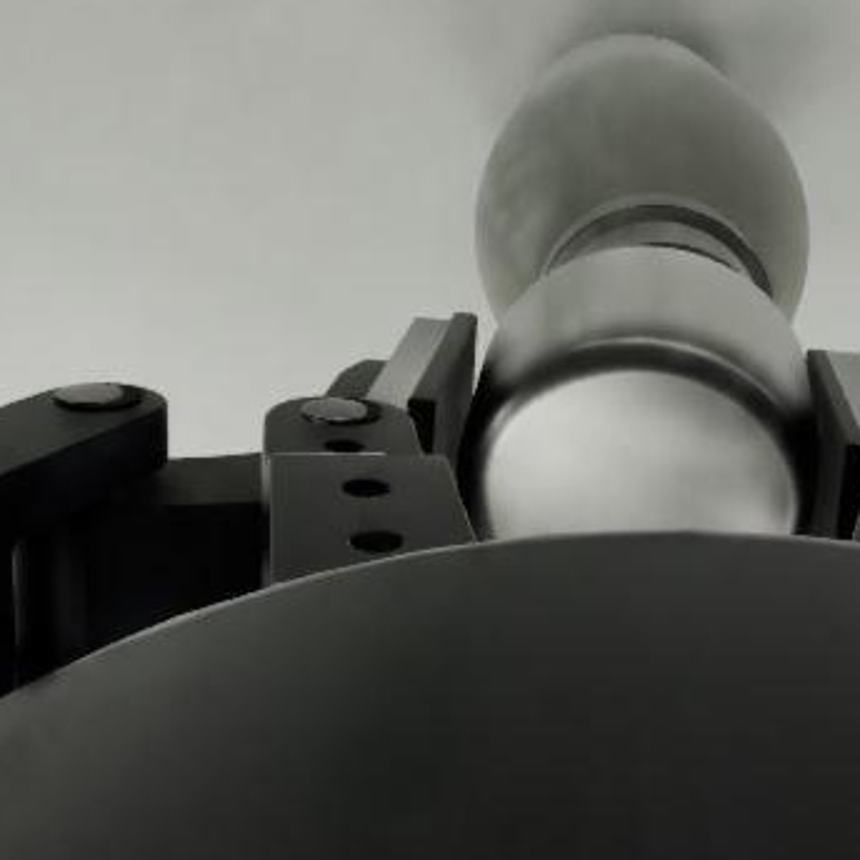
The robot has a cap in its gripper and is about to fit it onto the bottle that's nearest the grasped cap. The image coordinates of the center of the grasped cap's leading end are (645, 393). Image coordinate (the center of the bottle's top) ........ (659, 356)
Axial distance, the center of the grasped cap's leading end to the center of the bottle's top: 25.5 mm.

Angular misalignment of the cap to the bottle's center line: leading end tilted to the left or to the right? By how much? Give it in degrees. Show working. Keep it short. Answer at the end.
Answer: Leading end at (645, 393)
20 mm back along its center line: (641, 476)
If it were straight, that would be at (650, 445)
The difference has a component of 8.7 px to the left
At about 9.3 px/mm, that's 8.7 / 9.3 = 0.9 mm
Its tail end leans asin(0.9 / 20) = 3° that way, so its leading end points to the right
Final answer: 3° right
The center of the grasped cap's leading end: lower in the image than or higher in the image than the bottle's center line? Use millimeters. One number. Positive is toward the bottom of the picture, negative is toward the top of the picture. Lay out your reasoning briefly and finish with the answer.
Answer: Leading end at (645, 393), bottle at (659, 356)
Gap along the axis ≈ 25.5 mm
Pushed straight on, it lands at (641, 341)
Its miss has a component of 15.5 px toward the top of the picture
Scale that way ≈ 7.05 px/mm
Offset = 15.5 / 7.05 = 2.2 mm
Final answer: -2.2
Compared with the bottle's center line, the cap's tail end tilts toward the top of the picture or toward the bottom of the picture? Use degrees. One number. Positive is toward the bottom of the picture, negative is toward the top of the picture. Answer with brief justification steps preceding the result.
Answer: Leading end at (645, 393)
20 mm back along its center line: (641, 476)
If it were straight, that would be at (650, 445)
The difference has a component of 31.9 px toward the bottom of the picture
At about 8.84 px/mm, that's 31.9 / 8.84 = 3.6 mm
Its tail end leans asin(3.6 / 20) = 10° that way, so its leading end points toward the top of the picture
Final answer: 10
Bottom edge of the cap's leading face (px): (648, 532)
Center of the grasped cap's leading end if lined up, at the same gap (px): (666, 410)
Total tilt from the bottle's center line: 11°
